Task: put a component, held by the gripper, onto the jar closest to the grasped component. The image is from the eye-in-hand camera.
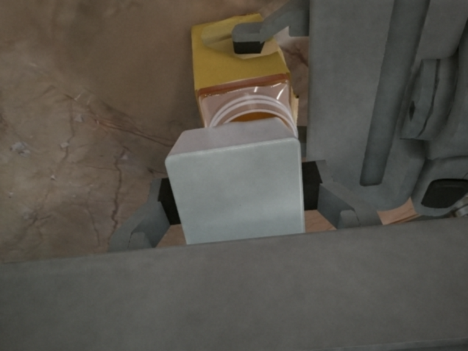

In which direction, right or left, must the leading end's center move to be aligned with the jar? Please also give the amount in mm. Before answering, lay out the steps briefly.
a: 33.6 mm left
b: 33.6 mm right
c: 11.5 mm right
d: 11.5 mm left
Leading end at (237, 169), jar at (254, 148)
Gap along the axis ≈ 12.1 mm
Pushed straight on, it lands at (234, 155)
Its miss has a component of 20.9 px left
Scale that way ≈ 1.82 px/mm
Offset = 20.9 / 1.82 = 11.5 mm
Answer: c
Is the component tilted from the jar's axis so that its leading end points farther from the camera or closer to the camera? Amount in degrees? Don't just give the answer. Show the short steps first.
If it were straight, the component would be seen about 42° from end-on
It's seen about 26° from end-on
Its rear end leans 42 - 26 = 16° closer to the camera, so its leading end points farther from the camera
Answer: farther, 16°
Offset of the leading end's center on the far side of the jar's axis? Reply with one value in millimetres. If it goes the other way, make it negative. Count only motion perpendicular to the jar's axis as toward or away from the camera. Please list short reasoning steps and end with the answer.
Leading end at (237, 169), jar at (254, 148)
Gap along the axis ≈ 12.1 mm
Pushed straight on, it lands at (234, 155)
Its miss has a component of 2.7 px farther from the camera
Scale that way ≈ 1.4 px/mm
Offset = 2.7 / 1.4 = 1.9 mm
Answer: 1.9
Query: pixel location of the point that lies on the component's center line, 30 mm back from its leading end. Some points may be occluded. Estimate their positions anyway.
(239, 199)
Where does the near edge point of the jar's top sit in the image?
(247, 110)
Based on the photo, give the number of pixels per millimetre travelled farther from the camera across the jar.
1.4
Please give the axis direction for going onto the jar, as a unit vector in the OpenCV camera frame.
[-0.12, -0.68, 0.73]
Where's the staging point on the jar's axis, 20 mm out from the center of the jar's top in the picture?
(261, 172)
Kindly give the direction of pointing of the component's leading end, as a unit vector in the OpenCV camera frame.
[-0.03, -0.46, 0.89]
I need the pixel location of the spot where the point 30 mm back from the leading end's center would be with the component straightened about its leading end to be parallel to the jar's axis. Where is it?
(245, 213)
